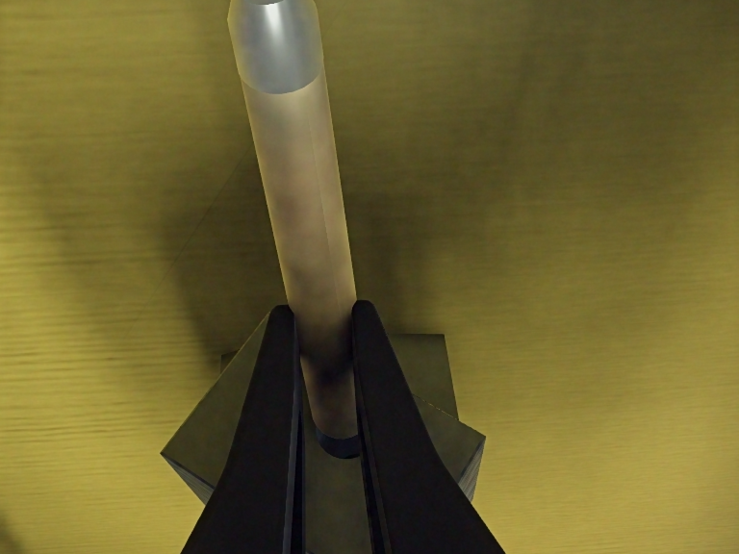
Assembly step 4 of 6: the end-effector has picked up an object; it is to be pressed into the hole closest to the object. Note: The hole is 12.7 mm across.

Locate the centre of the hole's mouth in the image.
(346, 428)
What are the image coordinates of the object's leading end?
(342, 413)
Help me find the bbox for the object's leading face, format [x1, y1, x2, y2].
[313, 387, 370, 441]
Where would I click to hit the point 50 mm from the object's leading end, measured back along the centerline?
(322, 294)
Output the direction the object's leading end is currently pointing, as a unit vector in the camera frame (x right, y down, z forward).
[0.03, 0.51, 0.86]
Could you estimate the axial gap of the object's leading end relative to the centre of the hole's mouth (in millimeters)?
2 mm
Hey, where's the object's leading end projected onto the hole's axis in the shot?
(346, 424)
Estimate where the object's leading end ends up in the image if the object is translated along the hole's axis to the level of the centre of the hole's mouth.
(343, 417)
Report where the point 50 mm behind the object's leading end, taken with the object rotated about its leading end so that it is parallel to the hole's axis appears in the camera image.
(316, 299)
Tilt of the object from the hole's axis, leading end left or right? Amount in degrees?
Left, 1 degree
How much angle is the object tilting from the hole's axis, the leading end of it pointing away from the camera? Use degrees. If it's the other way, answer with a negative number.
-1
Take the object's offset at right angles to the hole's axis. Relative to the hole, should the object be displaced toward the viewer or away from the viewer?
Toward the viewer
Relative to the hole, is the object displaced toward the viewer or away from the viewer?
Away from the viewer
